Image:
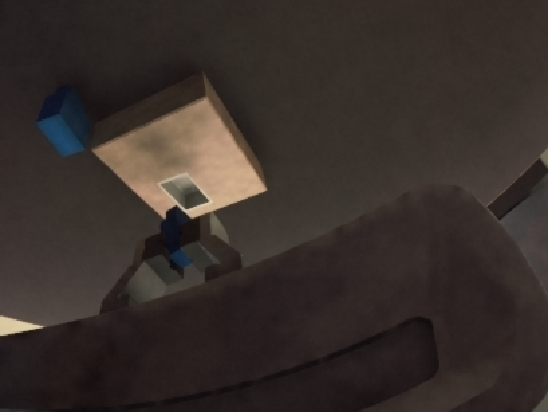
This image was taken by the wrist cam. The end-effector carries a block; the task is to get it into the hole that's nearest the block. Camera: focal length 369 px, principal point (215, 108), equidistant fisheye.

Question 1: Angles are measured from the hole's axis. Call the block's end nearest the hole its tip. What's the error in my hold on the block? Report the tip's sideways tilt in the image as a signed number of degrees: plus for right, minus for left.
3°

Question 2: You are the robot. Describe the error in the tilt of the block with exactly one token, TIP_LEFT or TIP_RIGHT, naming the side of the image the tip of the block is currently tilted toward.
TIP_RIGHT

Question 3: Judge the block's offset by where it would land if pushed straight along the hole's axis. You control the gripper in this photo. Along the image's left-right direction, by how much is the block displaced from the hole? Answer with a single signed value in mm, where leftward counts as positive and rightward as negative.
+1.8 mm

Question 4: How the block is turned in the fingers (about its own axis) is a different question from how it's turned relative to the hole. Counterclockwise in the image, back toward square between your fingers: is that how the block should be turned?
No

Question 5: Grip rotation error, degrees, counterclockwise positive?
+12°

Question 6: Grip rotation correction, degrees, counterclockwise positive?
-12°

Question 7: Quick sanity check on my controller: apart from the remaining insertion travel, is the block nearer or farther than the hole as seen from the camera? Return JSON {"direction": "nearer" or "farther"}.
{"direction": "nearer"}

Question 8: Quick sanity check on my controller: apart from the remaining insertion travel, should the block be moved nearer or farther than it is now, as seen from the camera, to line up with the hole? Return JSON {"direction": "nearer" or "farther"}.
{"direction": "farther"}

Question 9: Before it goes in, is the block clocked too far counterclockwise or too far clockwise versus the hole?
counterclockwise

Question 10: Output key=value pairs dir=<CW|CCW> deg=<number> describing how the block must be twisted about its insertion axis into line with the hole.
dir=CW deg=12

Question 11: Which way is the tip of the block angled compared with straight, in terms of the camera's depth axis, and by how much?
Away from the camera, 17°

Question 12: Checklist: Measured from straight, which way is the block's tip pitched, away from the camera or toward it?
The tip is pitched 17° away from the camera.
